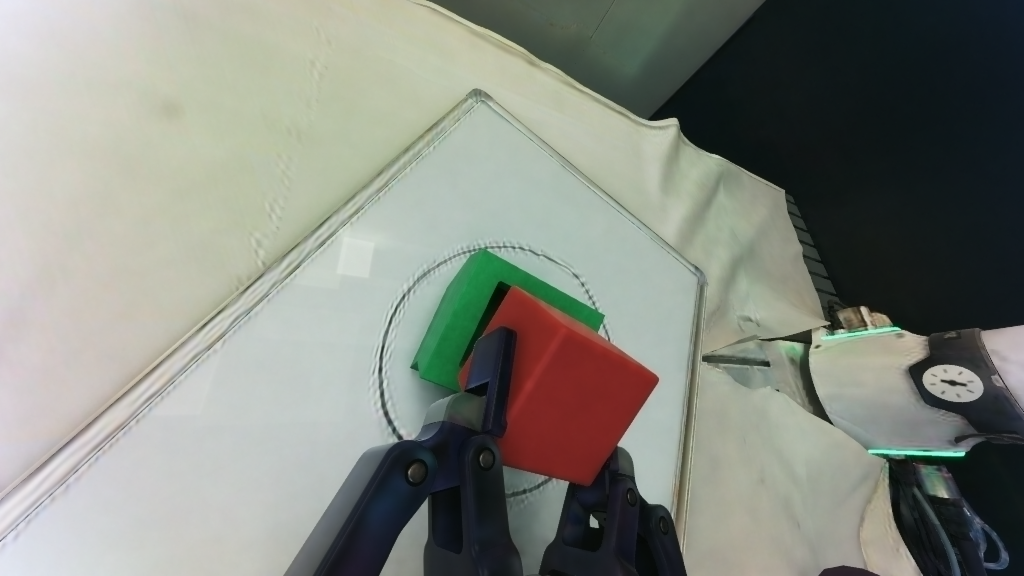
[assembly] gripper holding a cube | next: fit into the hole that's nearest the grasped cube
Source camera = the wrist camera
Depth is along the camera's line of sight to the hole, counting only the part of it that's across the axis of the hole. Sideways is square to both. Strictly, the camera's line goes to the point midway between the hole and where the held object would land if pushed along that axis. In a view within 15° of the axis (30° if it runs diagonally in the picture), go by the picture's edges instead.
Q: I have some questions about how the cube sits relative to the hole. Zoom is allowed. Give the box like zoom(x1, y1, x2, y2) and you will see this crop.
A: zoom(350, 210, 630, 490)
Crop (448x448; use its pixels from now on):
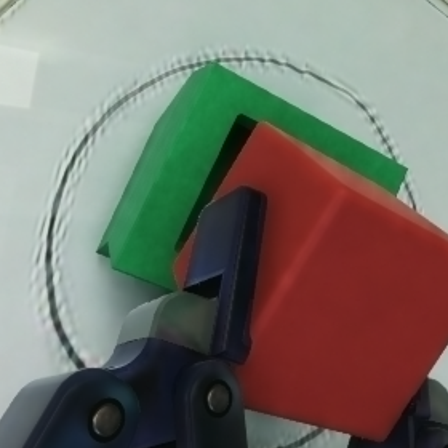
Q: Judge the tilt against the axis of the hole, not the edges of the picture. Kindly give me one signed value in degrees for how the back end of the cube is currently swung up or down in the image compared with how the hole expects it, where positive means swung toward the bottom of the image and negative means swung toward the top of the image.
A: +13°
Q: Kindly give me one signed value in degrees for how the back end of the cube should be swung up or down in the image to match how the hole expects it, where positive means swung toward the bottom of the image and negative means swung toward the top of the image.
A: -13°
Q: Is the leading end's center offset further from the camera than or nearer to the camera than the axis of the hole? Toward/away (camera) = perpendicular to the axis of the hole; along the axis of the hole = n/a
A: nearer
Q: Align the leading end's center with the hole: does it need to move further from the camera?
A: yes
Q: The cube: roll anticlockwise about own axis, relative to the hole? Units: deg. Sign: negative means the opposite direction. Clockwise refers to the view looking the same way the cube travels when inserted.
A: -1
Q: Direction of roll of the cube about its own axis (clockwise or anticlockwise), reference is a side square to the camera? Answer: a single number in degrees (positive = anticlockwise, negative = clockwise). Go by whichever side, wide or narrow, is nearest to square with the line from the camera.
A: 23
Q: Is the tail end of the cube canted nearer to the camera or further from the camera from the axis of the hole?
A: further
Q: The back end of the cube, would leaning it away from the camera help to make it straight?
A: No
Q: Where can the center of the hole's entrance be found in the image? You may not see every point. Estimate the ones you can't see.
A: [269, 209]
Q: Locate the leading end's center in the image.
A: [281, 224]
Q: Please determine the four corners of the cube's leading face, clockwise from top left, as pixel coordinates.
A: [258, 117], [381, 186], [300, 315], [169, 266]
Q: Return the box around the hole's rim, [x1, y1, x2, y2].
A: [172, 111, 355, 303]
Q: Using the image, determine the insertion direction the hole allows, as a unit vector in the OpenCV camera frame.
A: [-0.32, 0.00, 0.95]
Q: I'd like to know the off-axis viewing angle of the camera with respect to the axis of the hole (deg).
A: 22°
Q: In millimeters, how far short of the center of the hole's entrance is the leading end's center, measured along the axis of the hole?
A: 25.4 mm
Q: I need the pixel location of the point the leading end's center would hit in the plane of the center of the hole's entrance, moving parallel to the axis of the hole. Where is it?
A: [255, 210]
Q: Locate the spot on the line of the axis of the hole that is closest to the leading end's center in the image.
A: [297, 223]
